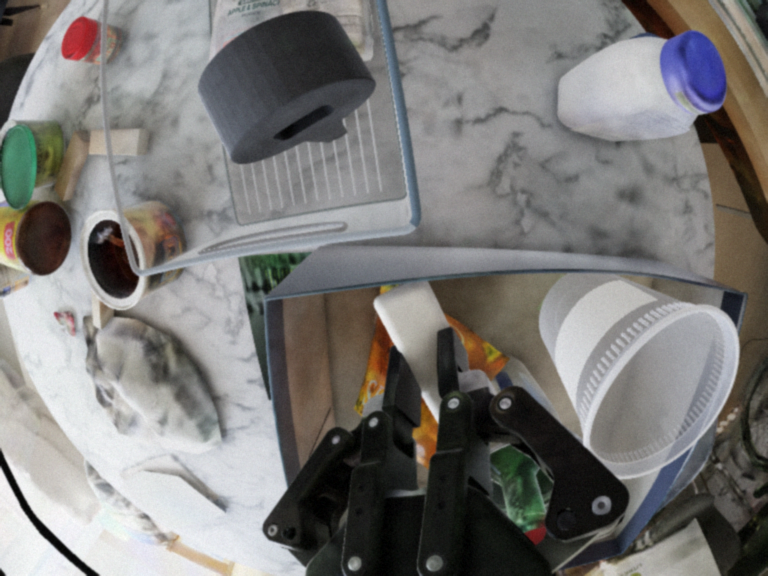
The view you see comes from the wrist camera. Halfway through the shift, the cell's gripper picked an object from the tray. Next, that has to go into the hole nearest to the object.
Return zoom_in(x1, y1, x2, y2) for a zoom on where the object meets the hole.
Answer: zoom_in(80, 0, 540, 460)
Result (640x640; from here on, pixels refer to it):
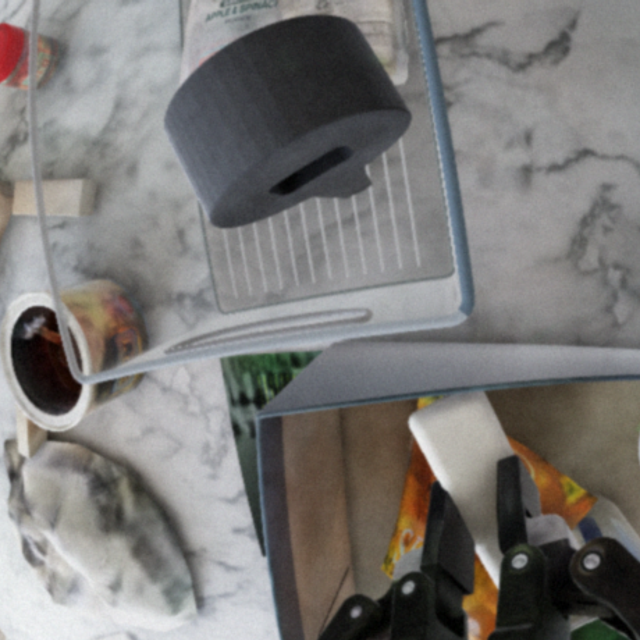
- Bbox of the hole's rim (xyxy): [264, 143, 356, 196]

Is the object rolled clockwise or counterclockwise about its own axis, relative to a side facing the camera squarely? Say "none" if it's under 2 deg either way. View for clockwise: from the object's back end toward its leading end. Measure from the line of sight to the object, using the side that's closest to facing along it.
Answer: Clockwise

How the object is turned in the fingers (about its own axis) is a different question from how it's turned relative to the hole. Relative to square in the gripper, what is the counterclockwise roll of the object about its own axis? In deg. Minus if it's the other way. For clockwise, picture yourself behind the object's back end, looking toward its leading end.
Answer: -28
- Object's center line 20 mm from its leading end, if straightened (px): (467, 449)
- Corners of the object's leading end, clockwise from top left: (405, 414), (467, 380), (479, 385), (412, 422)
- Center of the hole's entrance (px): (312, 171)
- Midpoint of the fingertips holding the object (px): (485, 484)
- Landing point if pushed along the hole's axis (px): (308, 156)
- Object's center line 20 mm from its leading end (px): (467, 451)
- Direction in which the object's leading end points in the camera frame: [-0.45, -0.87, -0.20]

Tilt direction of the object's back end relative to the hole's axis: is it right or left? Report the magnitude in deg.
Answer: 1 deg left

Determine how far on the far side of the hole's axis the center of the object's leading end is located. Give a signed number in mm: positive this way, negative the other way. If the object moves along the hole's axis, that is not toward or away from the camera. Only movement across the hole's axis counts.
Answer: -18.7

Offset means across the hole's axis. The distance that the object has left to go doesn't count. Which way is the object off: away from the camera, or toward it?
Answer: toward
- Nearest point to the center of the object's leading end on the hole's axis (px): (431, 389)

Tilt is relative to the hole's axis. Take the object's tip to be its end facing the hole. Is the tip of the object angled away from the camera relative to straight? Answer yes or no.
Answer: yes

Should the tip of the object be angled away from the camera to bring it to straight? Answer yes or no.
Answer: no

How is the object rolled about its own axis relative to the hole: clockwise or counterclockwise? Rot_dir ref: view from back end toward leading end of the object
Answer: Clockwise

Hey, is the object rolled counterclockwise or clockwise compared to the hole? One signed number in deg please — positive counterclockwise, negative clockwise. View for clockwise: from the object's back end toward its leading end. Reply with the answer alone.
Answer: -17
